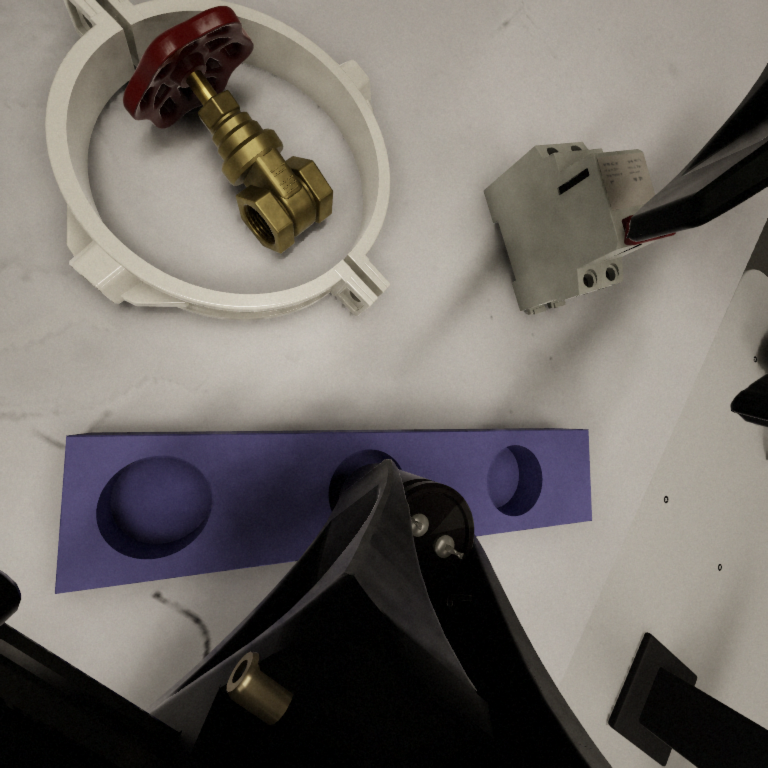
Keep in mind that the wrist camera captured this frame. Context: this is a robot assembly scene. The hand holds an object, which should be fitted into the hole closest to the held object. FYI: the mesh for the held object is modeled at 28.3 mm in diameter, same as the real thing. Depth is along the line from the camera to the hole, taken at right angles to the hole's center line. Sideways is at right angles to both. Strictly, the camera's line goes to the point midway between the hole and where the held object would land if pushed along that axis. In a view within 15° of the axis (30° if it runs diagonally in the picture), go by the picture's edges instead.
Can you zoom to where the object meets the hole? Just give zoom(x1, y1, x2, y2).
zoom(270, 430, 490, 650)
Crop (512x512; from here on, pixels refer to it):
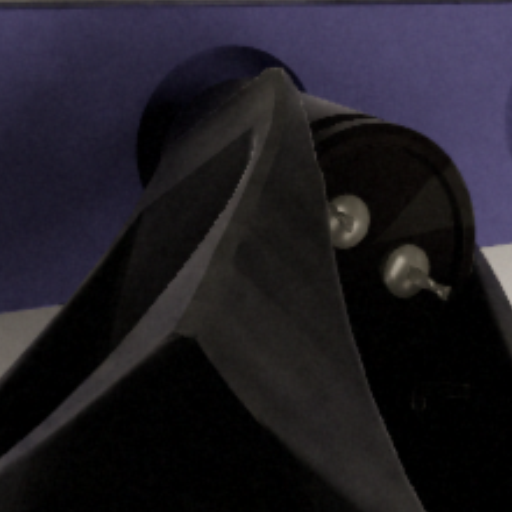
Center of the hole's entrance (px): (230, 142)
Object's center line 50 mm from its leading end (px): (380, 248)
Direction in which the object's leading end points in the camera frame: [-0.36, 0.08, 0.93]
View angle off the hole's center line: 23 degrees
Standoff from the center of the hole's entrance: 0.3 mm
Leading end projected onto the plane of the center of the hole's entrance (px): (238, 161)
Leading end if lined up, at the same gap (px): (230, 142)
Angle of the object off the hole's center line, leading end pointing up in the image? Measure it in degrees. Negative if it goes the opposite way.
1
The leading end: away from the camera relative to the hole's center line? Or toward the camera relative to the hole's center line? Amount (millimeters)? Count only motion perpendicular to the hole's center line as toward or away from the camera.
Away, 3.0 mm
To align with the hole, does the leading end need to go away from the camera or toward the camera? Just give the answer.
Toward
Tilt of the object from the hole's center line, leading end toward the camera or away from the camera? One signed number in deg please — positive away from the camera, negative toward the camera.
1
